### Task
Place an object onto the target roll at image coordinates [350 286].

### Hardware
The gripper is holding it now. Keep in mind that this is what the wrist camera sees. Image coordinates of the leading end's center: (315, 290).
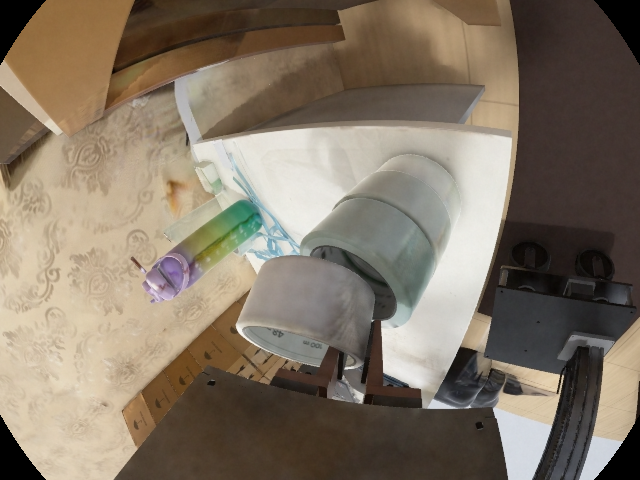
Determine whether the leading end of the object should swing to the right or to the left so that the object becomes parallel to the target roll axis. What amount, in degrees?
23 deg right

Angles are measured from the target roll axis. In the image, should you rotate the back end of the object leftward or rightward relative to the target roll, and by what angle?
Leftward, 23°

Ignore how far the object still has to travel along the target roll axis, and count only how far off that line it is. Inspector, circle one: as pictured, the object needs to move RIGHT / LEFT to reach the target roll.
Right

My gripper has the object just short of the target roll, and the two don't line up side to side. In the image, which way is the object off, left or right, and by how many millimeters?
Left, 18 mm

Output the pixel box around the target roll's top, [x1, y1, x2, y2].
[298, 232, 411, 329]

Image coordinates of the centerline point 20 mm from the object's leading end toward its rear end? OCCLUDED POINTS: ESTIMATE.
(308, 314)

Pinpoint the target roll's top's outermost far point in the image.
(331, 304)

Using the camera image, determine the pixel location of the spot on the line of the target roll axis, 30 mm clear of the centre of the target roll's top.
(327, 315)

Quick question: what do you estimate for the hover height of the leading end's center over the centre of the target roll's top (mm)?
20

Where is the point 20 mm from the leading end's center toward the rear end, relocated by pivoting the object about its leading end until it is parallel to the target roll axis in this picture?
(298, 309)

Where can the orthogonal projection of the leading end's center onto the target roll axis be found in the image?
(335, 305)

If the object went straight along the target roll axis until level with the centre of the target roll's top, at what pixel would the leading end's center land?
(331, 273)
